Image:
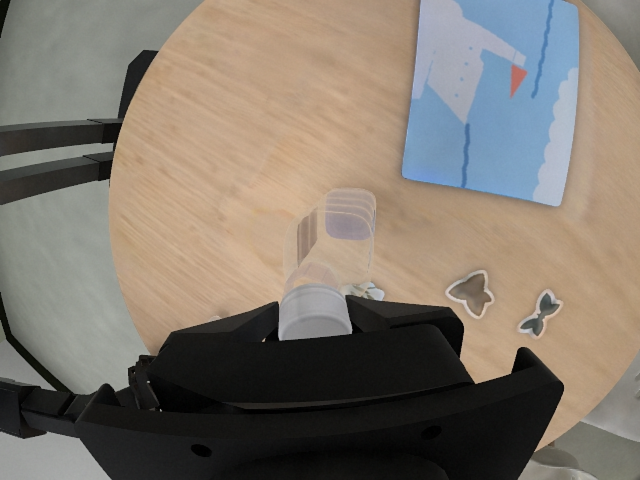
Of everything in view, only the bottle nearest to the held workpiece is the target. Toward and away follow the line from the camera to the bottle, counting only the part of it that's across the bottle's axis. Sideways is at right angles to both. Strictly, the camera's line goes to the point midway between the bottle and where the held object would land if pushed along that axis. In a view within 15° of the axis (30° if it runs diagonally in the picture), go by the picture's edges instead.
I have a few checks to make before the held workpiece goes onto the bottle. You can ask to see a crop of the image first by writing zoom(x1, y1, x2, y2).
zoom(260, 240, 370, 350)
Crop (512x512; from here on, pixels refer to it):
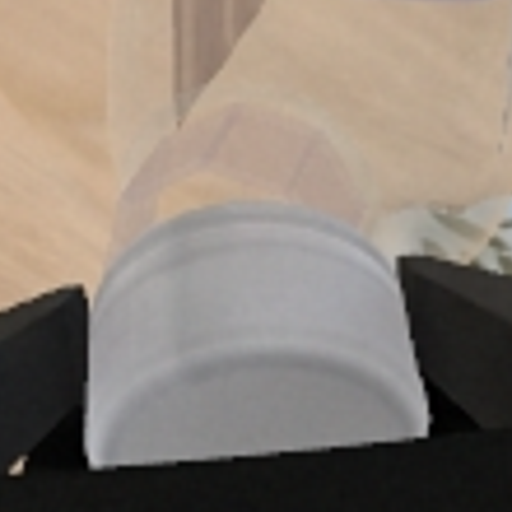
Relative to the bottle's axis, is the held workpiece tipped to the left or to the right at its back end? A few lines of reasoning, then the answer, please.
Leading end at (246,305)
10 mm back along its center line: (252,375)
If it were straight, that would be at (223,353)
The difference has a component of 35.7 px to the right
At about 10.14 px/mm, that's 35.7 / 10.14 = 3.5 mm
Its back end leans asin(3.5 / 10) = 20° that way, so its leading end points to the left
So: right
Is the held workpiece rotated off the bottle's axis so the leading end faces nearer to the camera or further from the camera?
nearer
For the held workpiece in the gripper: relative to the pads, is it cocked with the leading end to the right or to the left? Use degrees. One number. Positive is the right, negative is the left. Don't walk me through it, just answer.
0
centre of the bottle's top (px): (219,273)
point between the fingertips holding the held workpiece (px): (246,330)
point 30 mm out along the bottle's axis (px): (140,423)
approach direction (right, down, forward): [0.20, -0.29, 0.94]
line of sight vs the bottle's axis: 31 degrees
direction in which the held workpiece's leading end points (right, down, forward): [-0.08, -0.54, 0.84]
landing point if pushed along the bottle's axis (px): (258,279)
